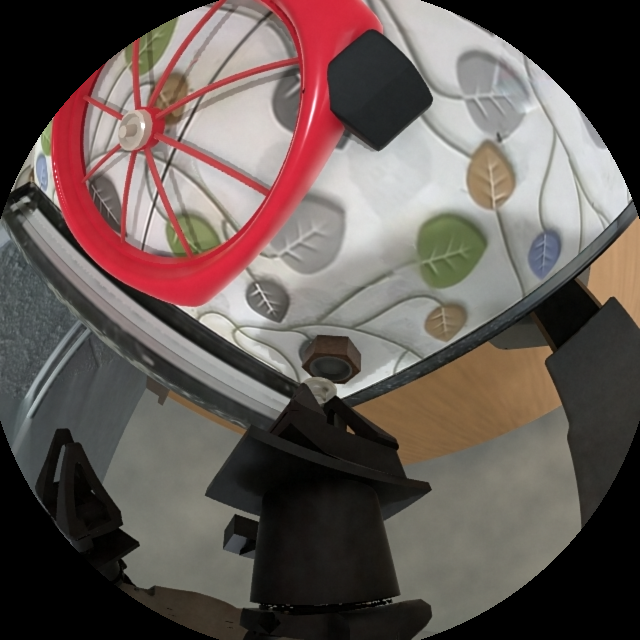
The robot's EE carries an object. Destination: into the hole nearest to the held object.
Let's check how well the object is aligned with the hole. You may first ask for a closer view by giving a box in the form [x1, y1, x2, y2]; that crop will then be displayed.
[260, 320, 360, 420]
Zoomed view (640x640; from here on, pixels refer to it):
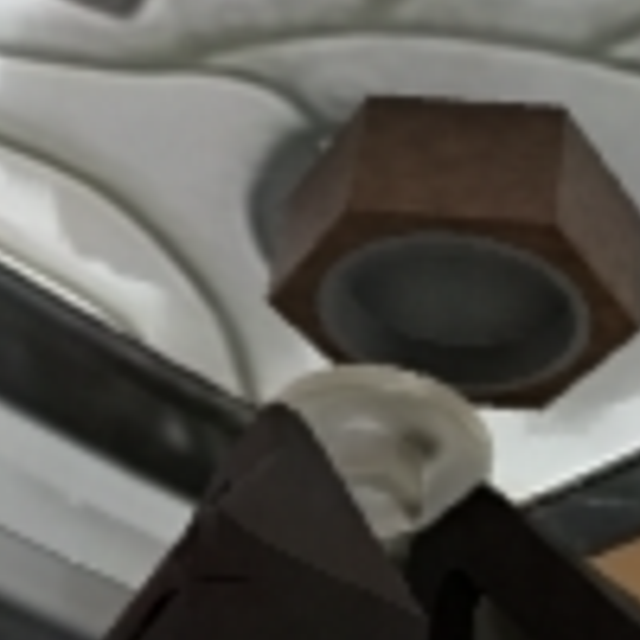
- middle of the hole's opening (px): [453, 319]
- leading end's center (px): [378, 438]
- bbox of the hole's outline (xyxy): [331, 243, 575, 386]
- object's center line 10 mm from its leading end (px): [367, 498]
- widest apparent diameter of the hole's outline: 245 px
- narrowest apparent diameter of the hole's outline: 141 px
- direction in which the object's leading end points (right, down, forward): [0.14, -0.54, 0.83]
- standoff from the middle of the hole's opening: 11.8 mm
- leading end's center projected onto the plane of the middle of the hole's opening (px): [390, 364]

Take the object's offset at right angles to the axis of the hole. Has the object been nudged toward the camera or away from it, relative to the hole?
Away from it

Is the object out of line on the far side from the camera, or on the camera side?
On the far side from the camera, 12.3 mm.

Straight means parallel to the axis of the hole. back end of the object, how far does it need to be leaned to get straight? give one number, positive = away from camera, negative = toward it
+9.3°

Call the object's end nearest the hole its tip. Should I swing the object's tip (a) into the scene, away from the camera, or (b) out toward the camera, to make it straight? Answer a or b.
b
